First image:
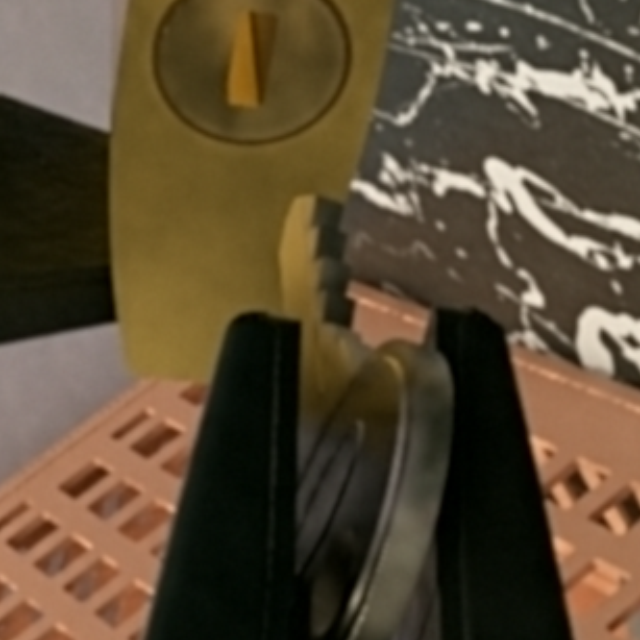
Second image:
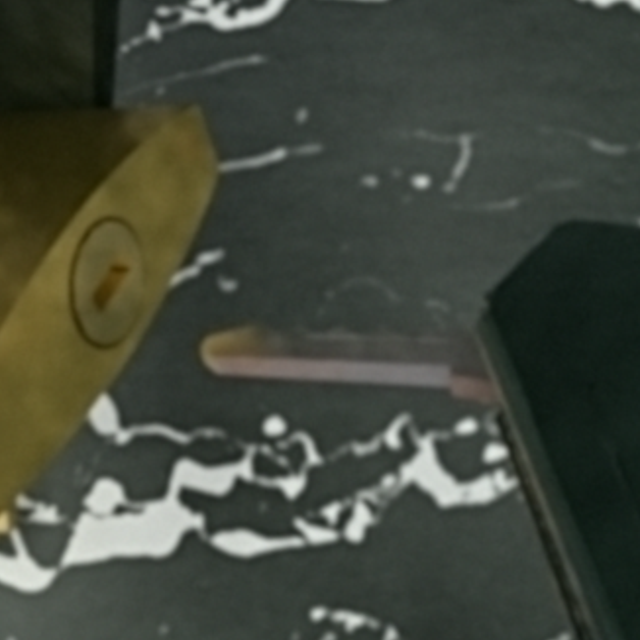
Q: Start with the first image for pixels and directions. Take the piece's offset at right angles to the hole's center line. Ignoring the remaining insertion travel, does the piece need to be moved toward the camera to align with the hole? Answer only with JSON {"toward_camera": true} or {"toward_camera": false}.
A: {"toward_camera": true}
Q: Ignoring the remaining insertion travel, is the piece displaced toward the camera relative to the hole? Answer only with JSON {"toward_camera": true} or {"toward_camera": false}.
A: {"toward_camera": false}
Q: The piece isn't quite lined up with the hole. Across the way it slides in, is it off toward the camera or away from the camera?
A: away
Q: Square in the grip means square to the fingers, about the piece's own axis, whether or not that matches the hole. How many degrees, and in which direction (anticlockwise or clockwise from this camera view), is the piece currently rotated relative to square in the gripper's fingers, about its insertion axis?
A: 12°, clockwise
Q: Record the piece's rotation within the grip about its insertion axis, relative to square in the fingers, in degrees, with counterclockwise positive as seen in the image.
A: -12°
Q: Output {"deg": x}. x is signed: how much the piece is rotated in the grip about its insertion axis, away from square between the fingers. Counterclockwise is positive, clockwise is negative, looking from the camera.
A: {"deg": -12}
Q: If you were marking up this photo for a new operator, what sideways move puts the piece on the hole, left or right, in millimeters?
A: Left, 2.0 mm
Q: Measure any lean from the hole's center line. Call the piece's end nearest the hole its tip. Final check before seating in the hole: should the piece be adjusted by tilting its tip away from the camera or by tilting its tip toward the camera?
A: It should be adjusted by tilting its tip 3° toward the camera.
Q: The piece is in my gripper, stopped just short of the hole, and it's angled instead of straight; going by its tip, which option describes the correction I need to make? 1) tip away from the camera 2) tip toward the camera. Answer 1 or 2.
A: 2
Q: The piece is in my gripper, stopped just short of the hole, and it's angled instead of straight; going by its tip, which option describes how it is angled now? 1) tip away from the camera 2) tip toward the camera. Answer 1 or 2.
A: 1
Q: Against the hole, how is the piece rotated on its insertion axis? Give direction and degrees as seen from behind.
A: Clockwise 11°
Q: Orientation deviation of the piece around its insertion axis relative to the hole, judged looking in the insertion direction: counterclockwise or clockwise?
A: clockwise
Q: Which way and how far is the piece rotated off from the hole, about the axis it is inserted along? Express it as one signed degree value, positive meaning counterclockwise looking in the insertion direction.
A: -11°
